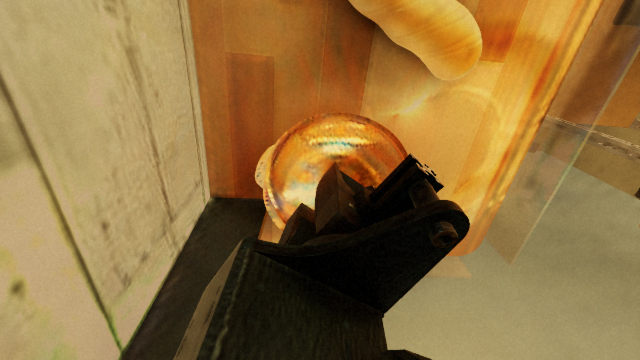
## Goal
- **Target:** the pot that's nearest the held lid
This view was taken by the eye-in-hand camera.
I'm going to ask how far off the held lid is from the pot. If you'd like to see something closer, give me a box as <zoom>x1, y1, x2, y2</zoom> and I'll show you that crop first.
<zoom>190, 0, 500, 310</zoom>
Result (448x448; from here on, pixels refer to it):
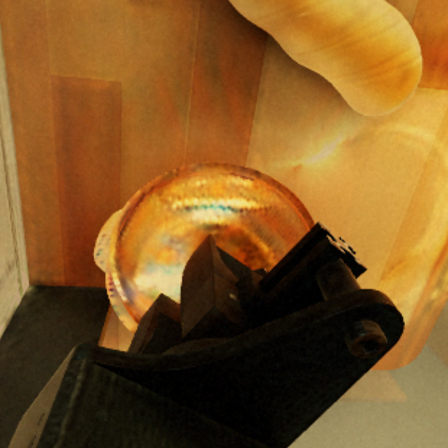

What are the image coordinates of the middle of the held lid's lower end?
(212, 266)

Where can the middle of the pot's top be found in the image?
(206, 281)

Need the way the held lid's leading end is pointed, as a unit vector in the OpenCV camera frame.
[0.08, -0.48, 0.87]

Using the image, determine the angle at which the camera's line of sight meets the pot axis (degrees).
33

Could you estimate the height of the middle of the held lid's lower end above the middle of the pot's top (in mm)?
13.4

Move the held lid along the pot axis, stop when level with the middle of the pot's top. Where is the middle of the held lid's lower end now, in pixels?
(209, 250)

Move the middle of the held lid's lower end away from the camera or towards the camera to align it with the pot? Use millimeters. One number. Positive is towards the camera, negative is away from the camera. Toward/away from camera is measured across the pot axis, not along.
-15.1

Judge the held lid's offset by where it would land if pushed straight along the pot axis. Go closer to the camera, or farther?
Farther.

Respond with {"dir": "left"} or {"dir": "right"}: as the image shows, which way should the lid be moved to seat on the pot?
{"dir": "left"}

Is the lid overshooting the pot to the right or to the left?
right

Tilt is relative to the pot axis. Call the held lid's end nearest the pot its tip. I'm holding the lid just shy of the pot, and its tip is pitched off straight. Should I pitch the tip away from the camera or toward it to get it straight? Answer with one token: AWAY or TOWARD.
TOWARD

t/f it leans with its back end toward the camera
true

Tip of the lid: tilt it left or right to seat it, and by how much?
Left by 8°

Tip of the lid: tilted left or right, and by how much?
Right by 8°
